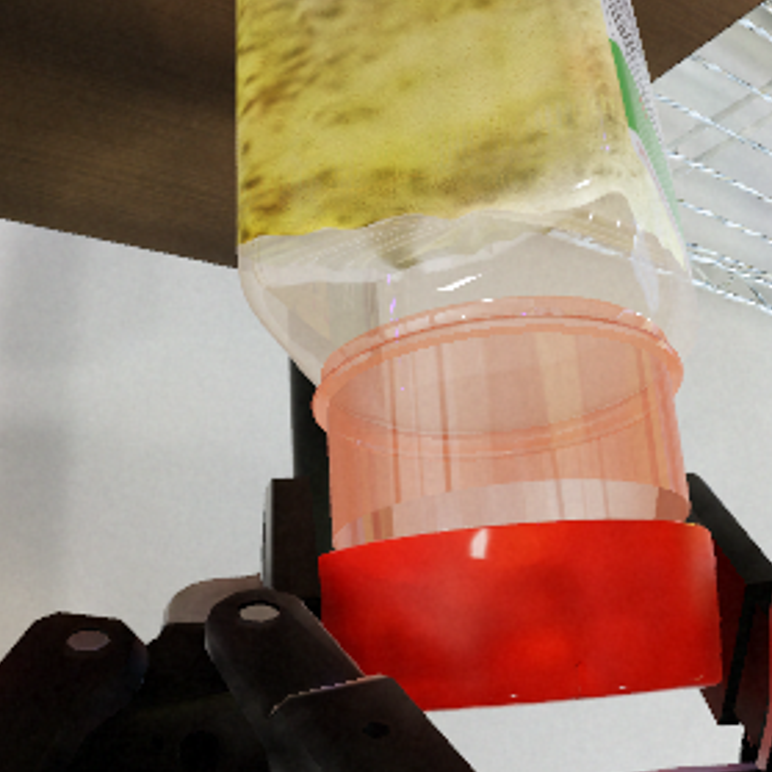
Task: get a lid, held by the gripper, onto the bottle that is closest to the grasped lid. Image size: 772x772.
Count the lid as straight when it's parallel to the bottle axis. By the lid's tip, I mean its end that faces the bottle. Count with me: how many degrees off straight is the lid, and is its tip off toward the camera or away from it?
5.0 degrees, toward the camera.
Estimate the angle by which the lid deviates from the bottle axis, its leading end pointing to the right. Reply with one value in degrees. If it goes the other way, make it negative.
0.7
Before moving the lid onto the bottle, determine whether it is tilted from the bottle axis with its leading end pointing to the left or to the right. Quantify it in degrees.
0.7° right
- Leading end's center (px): [508, 555]
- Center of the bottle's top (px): [499, 404]
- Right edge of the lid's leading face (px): [708, 536]
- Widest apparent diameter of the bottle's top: 372 px
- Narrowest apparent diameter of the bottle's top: 132 px
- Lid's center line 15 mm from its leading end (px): [516, 666]
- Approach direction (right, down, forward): [-0.05, -0.94, 0.35]
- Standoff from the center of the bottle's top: 21.0 mm
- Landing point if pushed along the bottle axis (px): [494, 410]
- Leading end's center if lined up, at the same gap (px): [514, 551]
